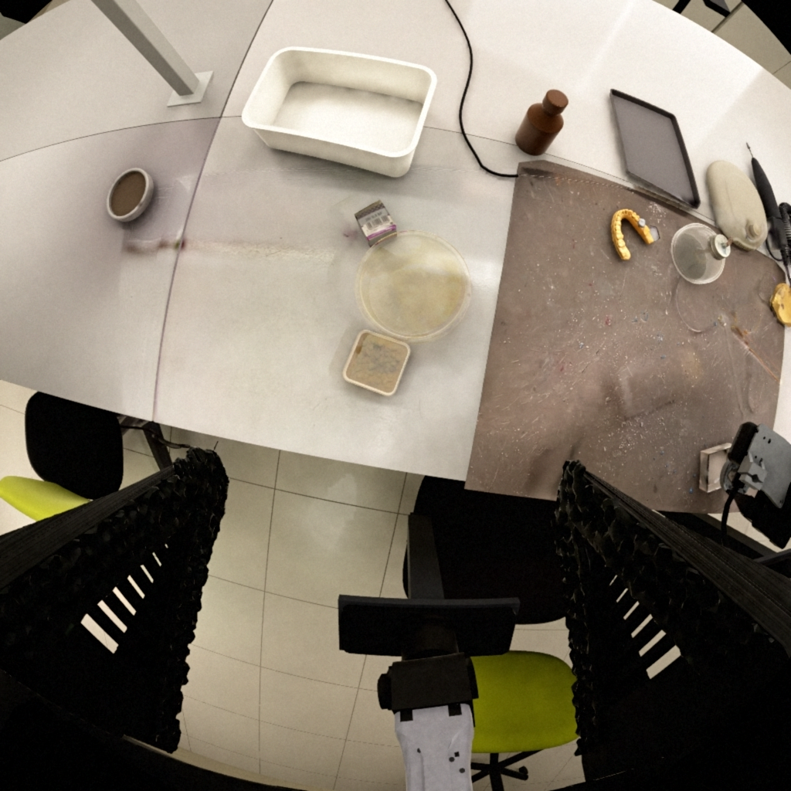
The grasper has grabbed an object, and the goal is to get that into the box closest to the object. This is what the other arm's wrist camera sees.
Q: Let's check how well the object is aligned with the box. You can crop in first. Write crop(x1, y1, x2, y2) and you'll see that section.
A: crop(690, 400, 790, 500)
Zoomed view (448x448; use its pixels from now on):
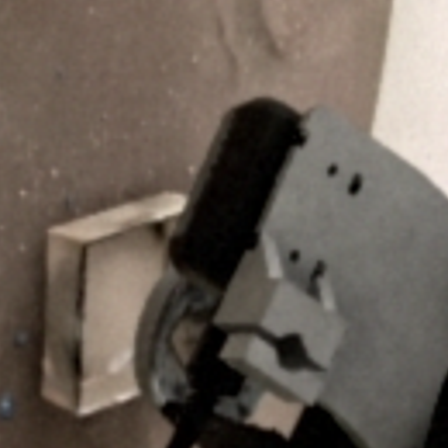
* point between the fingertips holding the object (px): (213, 337)
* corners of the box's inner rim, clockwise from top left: (87, 244), (203, 204), (194, 367), (79, 413)
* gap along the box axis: 29.0 mm
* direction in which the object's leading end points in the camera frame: [0.22, 0.04, 0.97]
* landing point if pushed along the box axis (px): (133, 312)
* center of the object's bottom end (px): (198, 337)
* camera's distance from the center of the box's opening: 57.0 cm

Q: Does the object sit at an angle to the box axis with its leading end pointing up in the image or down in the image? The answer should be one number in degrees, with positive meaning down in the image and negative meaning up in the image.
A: 4

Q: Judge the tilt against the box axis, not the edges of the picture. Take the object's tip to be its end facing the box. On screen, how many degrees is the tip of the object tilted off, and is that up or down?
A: 4°, down

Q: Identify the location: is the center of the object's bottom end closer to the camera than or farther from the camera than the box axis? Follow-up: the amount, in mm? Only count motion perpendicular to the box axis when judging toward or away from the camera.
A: closer, 4.4 mm

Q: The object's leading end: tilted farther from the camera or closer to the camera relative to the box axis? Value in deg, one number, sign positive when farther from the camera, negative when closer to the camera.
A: 13

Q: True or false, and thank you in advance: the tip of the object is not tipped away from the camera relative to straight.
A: False

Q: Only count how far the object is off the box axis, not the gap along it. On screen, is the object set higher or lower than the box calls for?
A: lower
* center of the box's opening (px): (144, 308)
